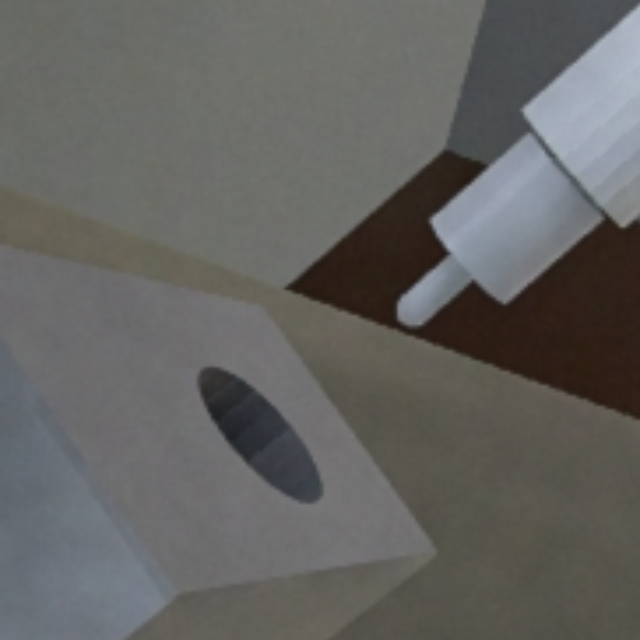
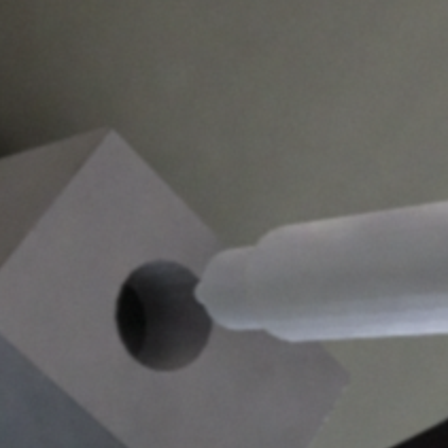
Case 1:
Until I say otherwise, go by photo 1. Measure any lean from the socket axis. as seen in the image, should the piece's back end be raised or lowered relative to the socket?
it should be lowered.
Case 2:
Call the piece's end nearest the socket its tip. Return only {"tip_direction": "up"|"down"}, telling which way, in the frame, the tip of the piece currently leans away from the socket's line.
{"tip_direction": "down"}
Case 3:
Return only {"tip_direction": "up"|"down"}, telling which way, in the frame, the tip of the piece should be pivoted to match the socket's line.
{"tip_direction": "up"}
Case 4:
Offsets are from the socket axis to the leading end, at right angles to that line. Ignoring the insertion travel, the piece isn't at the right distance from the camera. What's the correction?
Bring it closer to the camera.
